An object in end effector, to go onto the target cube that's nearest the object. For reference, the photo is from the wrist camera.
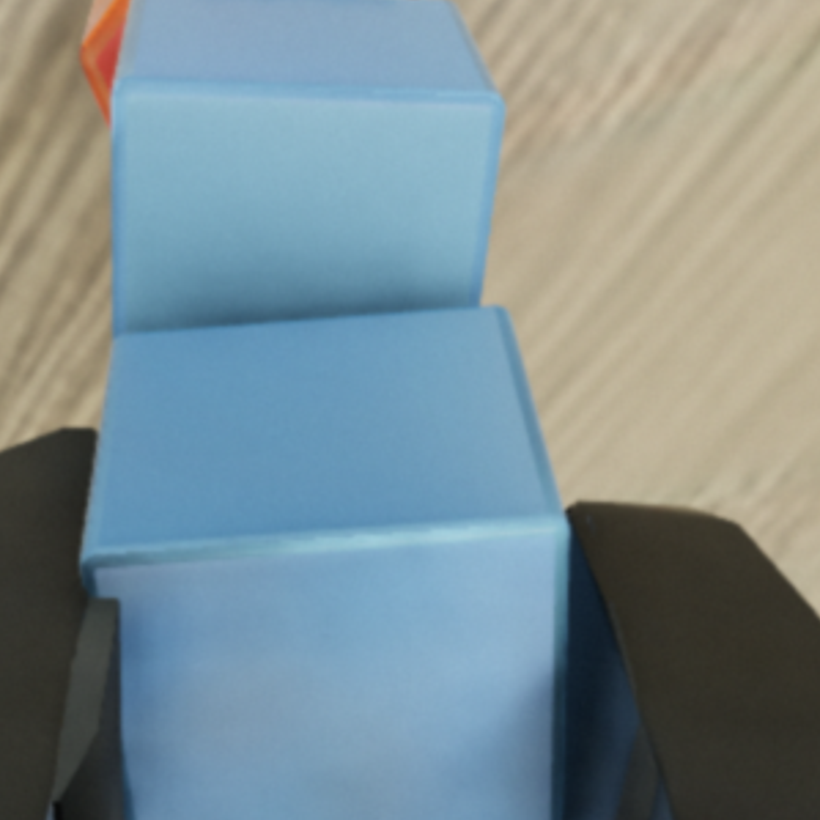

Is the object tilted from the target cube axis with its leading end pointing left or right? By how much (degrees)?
right, 1 degree
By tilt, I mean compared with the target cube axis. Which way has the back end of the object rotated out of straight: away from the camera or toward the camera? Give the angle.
Away from the camera, 4°
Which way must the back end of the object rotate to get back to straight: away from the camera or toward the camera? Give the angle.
Toward the camera, 4°
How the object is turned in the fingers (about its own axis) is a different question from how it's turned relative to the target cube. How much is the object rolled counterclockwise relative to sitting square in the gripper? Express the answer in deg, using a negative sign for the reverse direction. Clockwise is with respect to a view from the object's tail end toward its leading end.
7
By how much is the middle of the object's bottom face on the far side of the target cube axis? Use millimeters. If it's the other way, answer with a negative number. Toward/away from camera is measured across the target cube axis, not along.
16
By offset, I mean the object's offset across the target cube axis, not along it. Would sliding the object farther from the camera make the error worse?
Yes
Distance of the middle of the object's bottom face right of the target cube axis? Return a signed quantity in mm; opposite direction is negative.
0
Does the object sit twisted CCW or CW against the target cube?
It sits twisted 7° CCW.
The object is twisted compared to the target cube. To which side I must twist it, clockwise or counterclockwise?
Clockwise
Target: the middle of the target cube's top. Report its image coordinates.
(299, 281)
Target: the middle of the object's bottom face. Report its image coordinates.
(322, 486)
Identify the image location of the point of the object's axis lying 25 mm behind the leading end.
(335, 689)
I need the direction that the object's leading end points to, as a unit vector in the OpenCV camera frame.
[-0.01, -0.59, 0.81]
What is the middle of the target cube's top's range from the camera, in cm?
12.7 cm
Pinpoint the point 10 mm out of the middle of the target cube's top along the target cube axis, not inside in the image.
(304, 335)
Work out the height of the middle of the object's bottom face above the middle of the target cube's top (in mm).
4 mm
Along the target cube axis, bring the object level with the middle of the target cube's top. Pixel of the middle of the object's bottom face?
(320, 463)
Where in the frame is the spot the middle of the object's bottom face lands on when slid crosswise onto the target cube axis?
(301, 300)
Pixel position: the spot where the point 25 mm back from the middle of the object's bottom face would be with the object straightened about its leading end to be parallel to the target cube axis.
(341, 670)
